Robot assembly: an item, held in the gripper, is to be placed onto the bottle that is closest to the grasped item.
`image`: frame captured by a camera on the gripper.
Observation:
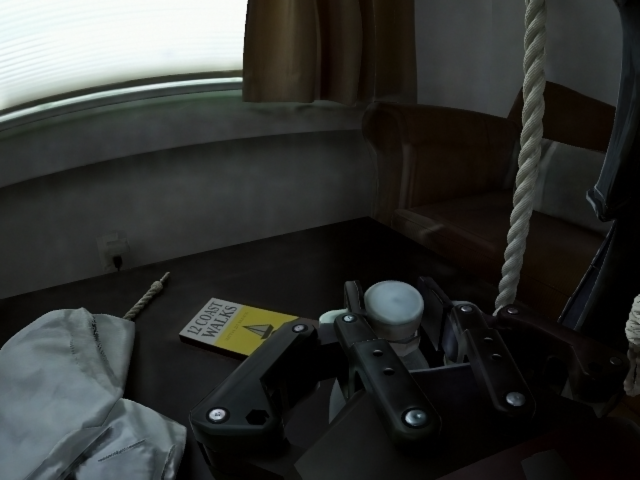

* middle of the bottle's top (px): (397, 327)
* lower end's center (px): (391, 316)
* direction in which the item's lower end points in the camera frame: [0.05, 0.80, 0.60]
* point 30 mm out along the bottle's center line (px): (406, 275)
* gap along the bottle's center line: 3.6 mm
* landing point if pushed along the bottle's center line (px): (390, 322)
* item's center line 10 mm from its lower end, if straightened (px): (393, 300)
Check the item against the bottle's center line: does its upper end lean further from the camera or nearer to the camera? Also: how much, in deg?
12° nearer
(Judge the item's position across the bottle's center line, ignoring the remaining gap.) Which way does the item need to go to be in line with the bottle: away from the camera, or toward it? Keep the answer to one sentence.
It needs to go toward the camera.
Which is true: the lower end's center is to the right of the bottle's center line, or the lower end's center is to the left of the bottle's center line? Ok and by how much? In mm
4.0 mm left
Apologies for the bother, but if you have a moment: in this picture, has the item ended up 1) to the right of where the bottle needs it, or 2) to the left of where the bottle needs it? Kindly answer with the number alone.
2
